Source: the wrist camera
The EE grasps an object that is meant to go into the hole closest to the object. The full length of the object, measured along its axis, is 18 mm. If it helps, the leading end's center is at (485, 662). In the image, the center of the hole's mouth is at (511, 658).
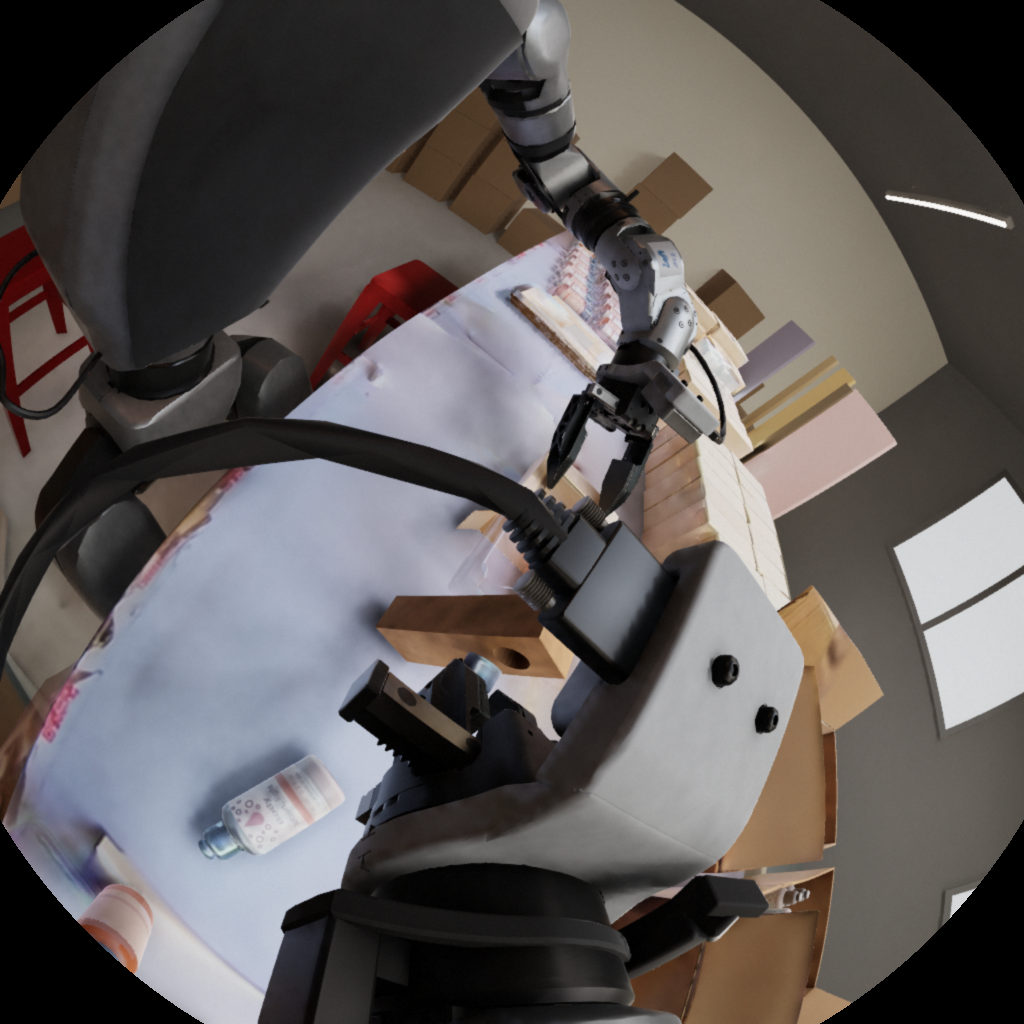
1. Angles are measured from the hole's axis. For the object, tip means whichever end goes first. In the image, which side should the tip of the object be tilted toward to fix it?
Left
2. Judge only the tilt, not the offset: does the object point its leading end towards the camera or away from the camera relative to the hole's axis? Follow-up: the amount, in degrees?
13 degrees towards
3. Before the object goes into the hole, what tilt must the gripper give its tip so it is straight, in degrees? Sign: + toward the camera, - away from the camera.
-13°
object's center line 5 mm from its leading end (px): (479, 672)
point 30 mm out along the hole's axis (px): (485, 715)
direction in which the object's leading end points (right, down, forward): [0.49, -0.70, 0.52]
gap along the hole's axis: 7.0 mm
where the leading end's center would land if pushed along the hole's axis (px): (491, 650)
